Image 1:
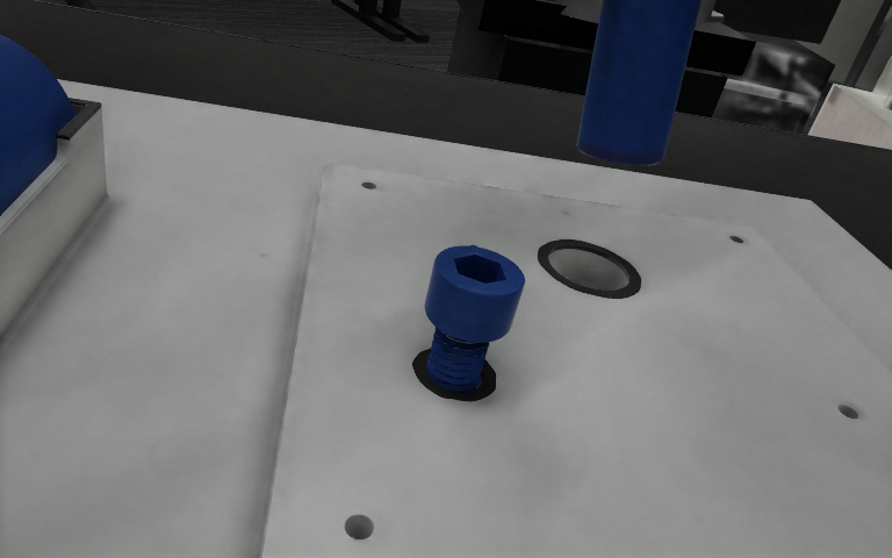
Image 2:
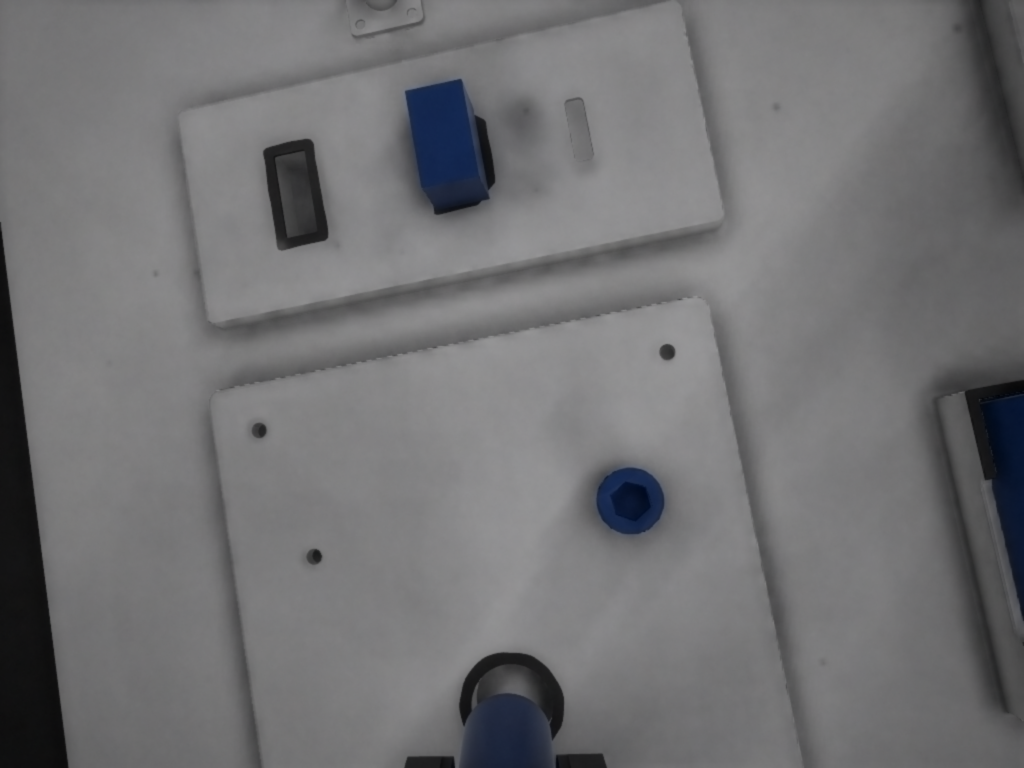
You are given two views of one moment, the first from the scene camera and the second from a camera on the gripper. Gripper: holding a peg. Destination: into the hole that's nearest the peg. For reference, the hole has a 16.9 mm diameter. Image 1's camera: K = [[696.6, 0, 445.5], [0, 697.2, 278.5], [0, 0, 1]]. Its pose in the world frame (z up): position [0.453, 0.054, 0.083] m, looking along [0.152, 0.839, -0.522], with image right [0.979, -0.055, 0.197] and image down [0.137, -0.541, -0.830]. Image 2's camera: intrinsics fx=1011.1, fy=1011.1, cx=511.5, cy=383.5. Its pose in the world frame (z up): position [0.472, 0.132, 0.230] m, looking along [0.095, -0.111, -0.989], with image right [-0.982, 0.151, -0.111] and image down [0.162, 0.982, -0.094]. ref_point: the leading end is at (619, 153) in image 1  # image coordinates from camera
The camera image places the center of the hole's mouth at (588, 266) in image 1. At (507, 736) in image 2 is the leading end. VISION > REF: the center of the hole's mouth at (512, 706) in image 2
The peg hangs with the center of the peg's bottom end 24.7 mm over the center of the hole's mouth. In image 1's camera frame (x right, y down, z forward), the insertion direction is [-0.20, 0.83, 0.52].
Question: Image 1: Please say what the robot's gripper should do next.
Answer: Tilt the peg's tail end 7° right and 4° toward the camera, pivoting on its leading end. Move the peg 1.8 mm right. Then slide it straight in.
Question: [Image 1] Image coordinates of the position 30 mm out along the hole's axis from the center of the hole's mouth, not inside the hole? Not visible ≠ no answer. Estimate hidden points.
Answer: (638, 129)
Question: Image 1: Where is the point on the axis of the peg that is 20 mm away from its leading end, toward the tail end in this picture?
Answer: (642, 42)
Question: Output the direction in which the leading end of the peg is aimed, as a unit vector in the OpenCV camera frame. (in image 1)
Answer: [-0.10, 0.90, 0.43]
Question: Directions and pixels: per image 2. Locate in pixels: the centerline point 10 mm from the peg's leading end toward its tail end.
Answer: (506, 756)
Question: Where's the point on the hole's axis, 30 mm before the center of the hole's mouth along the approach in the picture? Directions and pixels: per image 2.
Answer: (493, 743)
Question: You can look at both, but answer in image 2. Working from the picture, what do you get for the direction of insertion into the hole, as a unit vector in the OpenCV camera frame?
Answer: [0.11, 0.09, 0.99]
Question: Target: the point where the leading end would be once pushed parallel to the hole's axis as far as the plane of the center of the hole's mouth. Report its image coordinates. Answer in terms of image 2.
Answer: (520, 706)
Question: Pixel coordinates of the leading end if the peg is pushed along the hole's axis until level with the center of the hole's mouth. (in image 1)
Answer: (580, 264)
